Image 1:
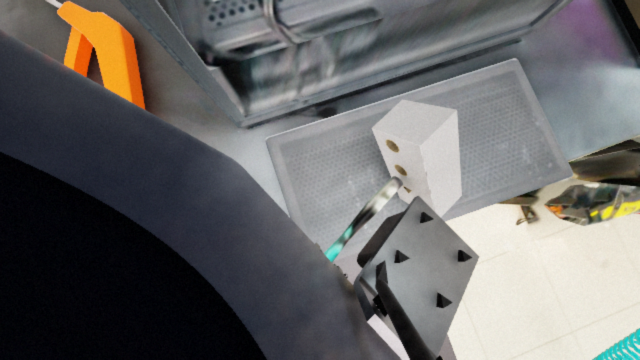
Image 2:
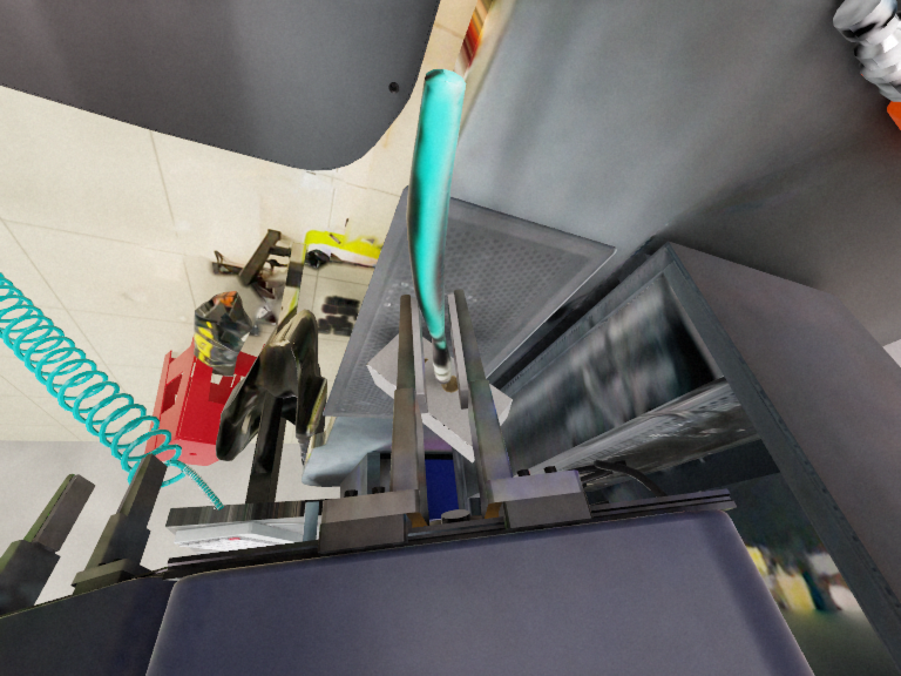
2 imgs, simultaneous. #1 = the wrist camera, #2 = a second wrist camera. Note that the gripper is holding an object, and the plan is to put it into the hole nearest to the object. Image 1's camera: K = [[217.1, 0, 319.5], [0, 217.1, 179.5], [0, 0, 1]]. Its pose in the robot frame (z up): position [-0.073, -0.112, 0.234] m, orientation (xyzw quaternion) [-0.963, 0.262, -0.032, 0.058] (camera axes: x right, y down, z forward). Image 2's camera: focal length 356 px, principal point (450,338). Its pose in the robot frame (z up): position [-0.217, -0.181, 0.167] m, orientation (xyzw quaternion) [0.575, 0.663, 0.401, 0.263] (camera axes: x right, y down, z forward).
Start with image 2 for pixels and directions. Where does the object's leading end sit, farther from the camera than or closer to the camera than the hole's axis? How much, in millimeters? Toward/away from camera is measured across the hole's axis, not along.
farther, 2.2 mm

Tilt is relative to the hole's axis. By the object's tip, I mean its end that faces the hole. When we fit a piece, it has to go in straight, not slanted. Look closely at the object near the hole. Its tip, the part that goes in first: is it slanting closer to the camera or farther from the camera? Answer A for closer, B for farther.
B

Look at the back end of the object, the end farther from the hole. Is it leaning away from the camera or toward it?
Toward it

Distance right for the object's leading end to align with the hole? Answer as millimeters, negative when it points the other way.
5.0

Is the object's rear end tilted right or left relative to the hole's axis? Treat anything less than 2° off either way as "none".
none

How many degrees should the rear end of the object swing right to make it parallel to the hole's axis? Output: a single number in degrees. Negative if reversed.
-1.3

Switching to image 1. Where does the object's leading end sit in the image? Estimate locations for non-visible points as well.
(397,180)

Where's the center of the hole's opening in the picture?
(400,170)

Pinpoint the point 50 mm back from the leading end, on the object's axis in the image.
(357,221)

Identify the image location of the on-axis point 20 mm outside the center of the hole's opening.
(384,186)

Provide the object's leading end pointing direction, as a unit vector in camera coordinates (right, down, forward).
[0.72, -0.64, 0.24]

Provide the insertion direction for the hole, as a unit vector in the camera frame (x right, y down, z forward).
[0.72, -0.68, 0.11]

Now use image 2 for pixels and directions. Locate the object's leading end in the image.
(443,376)

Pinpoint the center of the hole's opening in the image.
(451,383)

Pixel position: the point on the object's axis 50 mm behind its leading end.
(442,348)

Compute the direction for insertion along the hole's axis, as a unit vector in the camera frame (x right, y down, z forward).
[0.02, 0.54, 0.84]

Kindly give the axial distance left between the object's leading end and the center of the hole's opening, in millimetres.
7.5 mm

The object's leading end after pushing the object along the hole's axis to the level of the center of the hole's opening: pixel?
(443,381)

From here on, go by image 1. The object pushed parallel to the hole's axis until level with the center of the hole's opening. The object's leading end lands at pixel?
(403,174)
